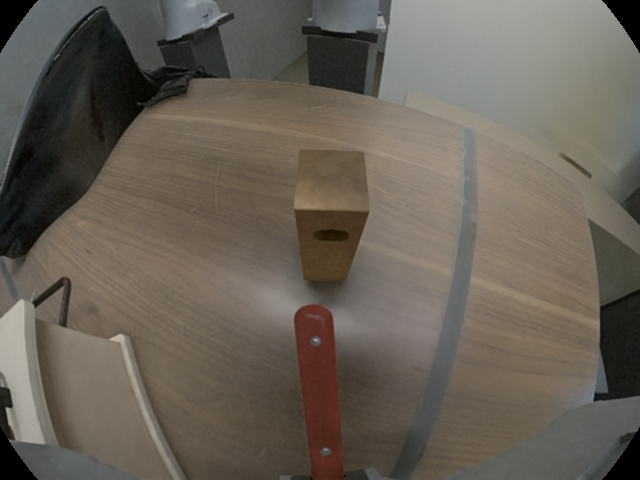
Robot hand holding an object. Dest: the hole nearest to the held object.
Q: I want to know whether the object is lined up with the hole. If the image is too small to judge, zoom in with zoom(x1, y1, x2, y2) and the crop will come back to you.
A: zoom(160, 150, 490, 480)
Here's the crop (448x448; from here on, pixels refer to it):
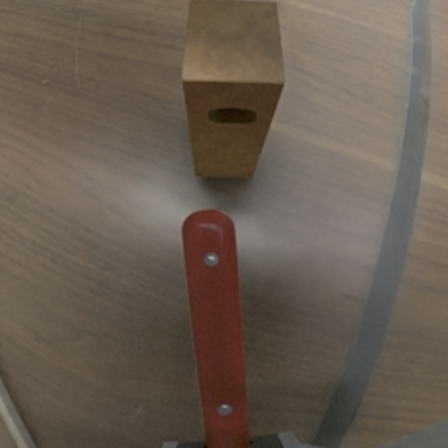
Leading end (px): (206, 210)
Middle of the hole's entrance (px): (232, 116)
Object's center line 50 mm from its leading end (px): (219, 361)
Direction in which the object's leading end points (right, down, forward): [-0.08, -0.90, 0.43]
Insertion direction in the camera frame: [0.02, -0.89, 0.45]
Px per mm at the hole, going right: 2.8
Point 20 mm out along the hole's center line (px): (232, 168)
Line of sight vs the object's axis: 79°
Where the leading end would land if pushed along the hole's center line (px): (210, 117)
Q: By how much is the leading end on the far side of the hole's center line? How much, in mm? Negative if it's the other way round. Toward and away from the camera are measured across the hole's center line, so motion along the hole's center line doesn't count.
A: +1
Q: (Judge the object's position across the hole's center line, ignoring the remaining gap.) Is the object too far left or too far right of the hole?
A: left
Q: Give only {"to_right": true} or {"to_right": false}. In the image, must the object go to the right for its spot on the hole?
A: {"to_right": true}
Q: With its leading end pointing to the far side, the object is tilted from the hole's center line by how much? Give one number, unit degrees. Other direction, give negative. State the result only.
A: -1
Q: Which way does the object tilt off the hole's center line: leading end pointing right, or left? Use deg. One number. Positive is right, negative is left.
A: -6
